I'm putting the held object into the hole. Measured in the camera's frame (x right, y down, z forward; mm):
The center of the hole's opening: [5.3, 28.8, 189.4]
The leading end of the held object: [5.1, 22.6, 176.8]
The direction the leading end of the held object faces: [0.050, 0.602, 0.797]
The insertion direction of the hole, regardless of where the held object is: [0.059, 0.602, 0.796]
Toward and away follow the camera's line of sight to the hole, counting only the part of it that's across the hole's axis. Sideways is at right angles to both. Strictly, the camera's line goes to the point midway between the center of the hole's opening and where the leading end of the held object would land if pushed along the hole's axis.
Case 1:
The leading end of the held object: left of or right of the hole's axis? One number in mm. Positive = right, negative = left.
0

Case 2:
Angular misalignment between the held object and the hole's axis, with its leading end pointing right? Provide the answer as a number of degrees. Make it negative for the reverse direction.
-1

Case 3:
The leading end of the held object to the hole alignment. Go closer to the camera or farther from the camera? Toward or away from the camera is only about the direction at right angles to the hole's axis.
farther
